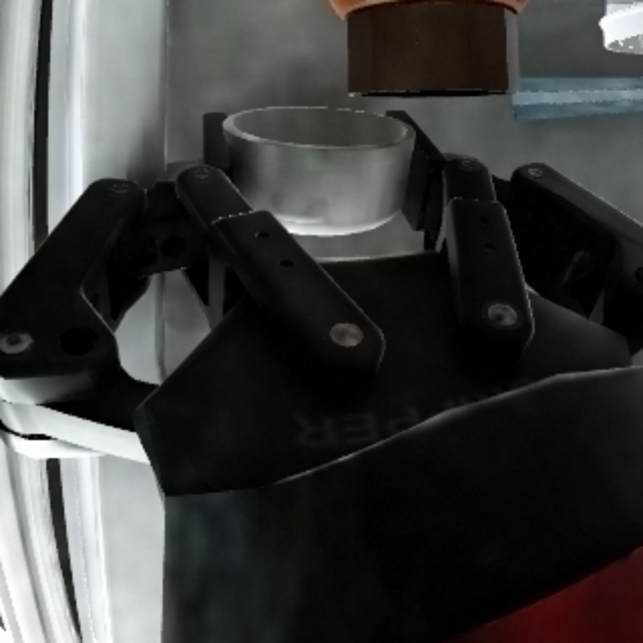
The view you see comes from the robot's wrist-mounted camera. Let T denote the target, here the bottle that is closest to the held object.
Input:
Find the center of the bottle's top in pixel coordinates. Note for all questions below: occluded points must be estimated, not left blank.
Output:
(432, 95)
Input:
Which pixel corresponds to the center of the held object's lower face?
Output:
(319, 124)
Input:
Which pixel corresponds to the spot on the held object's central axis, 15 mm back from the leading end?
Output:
(316, 175)
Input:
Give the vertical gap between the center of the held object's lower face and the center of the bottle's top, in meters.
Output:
0.008
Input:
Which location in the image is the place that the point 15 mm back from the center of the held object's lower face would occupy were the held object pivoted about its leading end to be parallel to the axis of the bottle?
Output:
(318, 177)
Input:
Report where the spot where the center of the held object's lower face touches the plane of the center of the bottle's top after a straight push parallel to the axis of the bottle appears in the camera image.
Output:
(319, 95)
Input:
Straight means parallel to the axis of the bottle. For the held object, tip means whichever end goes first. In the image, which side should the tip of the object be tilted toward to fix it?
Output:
Left
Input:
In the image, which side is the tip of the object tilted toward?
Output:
Right
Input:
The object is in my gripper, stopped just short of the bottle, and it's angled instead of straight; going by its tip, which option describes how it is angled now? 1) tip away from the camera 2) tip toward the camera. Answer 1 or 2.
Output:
2
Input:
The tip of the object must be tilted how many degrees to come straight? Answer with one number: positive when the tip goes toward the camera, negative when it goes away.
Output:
-11°
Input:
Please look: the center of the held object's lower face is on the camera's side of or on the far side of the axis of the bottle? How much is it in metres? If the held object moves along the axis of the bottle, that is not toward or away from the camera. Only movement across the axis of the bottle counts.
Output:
Can't tell exactly from this view: probably between 0.007 m to the camera's side and 0.014 m to the far side. I'd look again from closer, or from another side.
